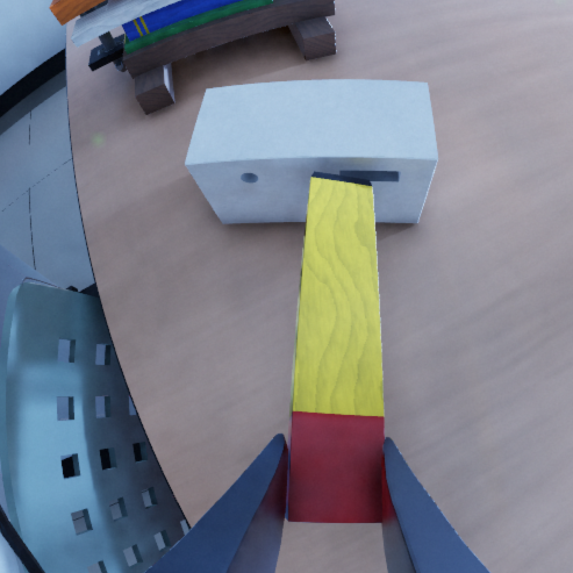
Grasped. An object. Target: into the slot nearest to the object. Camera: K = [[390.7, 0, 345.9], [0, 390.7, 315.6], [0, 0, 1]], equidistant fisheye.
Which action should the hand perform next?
Swing the object's rear end 13° further from the camera, pivoting on its leading end. Turn it 12° anticlockwise, as seen from its rear end. Shift the object 12 mm to the right and 11 mm further from the camera. Then guide it straight in.
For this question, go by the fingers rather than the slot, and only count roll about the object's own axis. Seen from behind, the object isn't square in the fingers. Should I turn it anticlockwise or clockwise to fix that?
anticlockwise
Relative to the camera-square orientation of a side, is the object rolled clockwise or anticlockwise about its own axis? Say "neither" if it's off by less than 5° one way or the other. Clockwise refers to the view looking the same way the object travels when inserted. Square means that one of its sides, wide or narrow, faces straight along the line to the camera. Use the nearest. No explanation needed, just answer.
Clockwise
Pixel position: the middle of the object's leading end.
(341, 176)
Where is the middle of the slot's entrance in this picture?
(369, 175)
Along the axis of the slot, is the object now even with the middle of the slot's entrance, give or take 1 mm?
No
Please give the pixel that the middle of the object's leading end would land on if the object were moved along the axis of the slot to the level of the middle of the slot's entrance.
(342, 162)
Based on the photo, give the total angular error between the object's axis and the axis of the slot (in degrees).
13°
